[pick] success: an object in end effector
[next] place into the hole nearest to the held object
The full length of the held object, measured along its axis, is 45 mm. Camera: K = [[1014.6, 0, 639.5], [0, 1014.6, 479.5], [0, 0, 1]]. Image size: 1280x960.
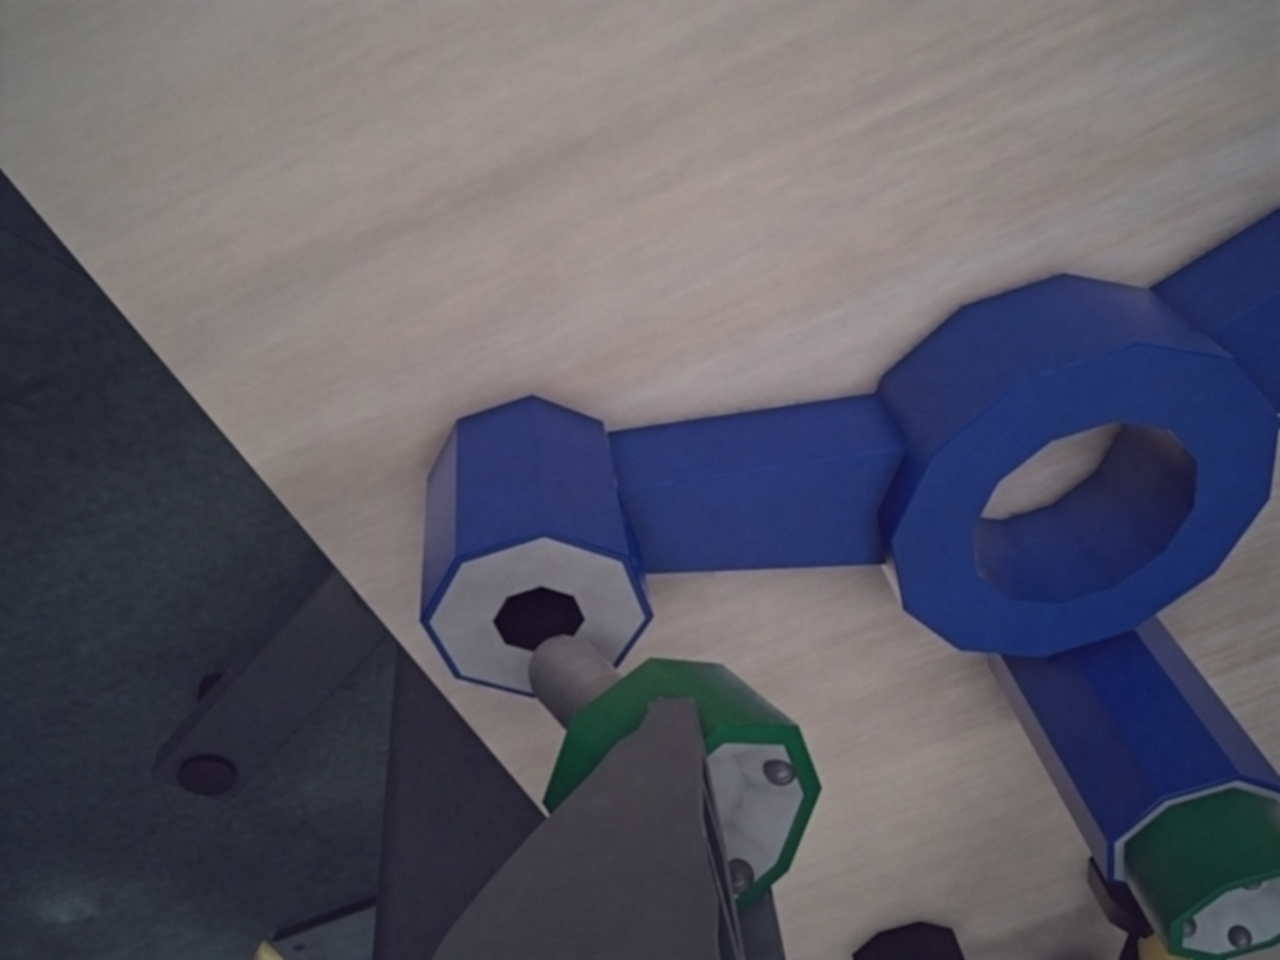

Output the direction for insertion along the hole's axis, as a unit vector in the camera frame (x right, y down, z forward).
[-0.13, -0.59, 0.79]
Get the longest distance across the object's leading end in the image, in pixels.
68
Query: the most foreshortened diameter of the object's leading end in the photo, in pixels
51
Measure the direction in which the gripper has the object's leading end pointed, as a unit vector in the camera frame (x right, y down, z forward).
[-0.52, -0.33, 0.79]
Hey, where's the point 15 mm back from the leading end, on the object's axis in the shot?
(601, 710)
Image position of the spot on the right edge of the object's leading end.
(584, 651)
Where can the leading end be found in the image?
(555, 662)
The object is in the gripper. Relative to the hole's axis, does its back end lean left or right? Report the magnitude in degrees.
24° right
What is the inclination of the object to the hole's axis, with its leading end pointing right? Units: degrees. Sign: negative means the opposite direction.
-24
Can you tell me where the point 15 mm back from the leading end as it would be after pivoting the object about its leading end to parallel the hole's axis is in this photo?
(562, 738)
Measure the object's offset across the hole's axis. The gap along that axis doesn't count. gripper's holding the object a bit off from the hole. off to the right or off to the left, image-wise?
to the right
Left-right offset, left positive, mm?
-2.0 mm
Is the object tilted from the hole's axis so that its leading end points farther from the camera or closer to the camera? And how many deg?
13° farther
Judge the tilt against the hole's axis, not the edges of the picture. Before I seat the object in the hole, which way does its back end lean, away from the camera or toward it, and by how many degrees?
Toward the camera, by 13 degrees.
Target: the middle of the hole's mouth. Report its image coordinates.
(538, 620)
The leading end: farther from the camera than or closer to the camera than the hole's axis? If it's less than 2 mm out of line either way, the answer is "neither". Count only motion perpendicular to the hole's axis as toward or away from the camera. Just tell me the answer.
neither
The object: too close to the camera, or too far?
Too close
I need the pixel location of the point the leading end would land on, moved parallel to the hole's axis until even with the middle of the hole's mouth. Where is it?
(550, 614)
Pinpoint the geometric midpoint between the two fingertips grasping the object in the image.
(664, 782)
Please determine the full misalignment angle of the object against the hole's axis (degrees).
27
